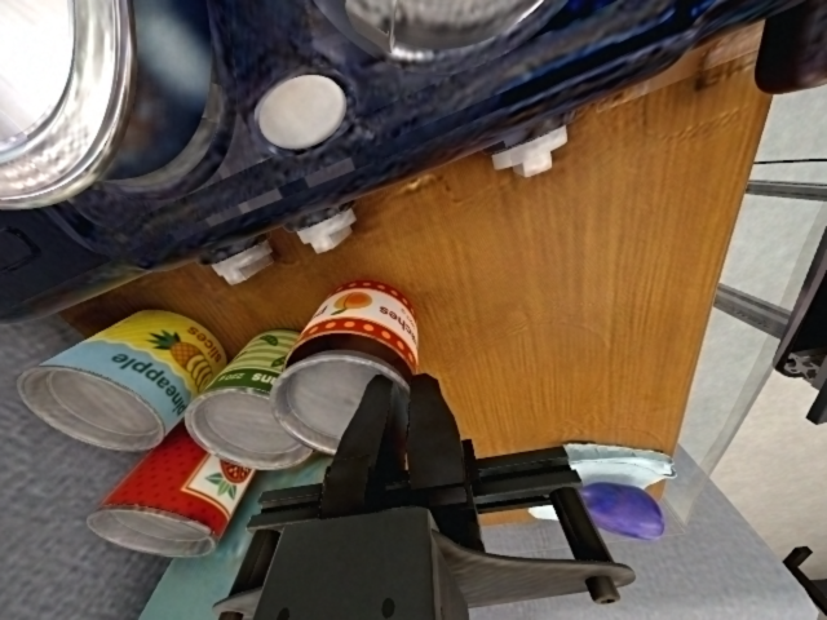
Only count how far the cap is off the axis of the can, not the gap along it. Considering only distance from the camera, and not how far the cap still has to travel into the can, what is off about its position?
It is too far from the camera
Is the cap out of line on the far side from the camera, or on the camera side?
On the far side from the camera, 3.7 mm.
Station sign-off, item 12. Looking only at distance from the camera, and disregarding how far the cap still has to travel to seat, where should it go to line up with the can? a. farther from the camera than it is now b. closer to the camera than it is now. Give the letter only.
b
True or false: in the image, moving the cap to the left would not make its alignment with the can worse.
True
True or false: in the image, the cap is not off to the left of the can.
True
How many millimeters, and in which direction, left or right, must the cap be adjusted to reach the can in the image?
1.5 mm, left
